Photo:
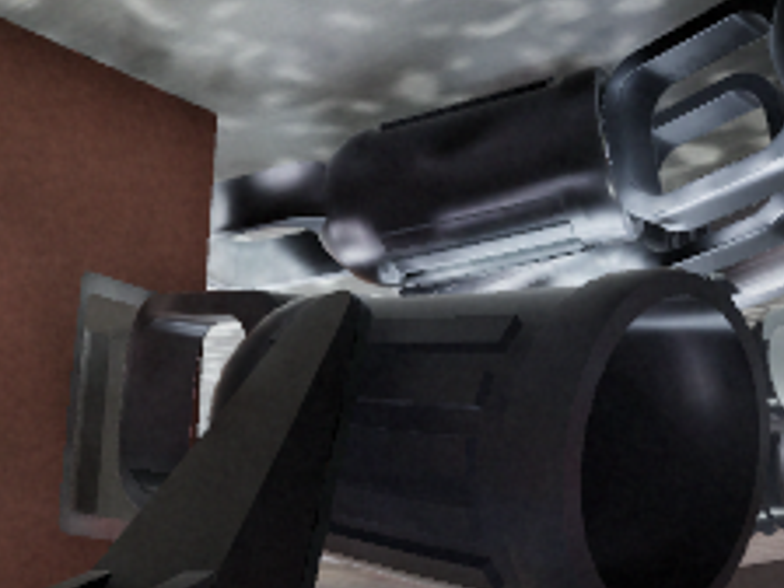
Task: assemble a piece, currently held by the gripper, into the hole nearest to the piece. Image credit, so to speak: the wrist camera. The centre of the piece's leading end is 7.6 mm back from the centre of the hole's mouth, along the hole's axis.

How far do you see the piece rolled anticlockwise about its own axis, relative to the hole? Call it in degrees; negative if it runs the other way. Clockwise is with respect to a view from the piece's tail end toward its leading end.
+7
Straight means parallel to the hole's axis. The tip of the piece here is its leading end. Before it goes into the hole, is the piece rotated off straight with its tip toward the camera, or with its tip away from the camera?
It's rotated with its tip away from the camera.
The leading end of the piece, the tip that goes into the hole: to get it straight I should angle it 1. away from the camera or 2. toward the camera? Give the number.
2
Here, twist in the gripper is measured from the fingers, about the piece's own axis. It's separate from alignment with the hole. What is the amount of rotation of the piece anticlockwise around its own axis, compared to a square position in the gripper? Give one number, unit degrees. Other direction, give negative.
+27
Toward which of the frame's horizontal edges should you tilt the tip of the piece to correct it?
Toward the bottom edge
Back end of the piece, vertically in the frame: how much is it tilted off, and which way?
12°, down
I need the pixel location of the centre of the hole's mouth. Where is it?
[120, 408]
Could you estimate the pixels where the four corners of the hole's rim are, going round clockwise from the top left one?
[88, 291], [167, 315], [153, 524], [67, 511]
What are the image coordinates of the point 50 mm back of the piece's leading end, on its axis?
[400, 439]
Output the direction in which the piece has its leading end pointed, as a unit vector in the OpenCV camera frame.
[-0.59, 0.20, 0.78]
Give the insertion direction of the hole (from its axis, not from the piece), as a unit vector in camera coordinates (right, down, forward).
[-0.67, 0.40, 0.63]
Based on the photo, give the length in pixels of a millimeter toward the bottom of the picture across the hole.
7.1
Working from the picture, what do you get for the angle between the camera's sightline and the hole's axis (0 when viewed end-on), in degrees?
34°
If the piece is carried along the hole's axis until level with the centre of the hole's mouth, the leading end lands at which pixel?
[122, 406]
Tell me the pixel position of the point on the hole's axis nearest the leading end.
[150, 401]
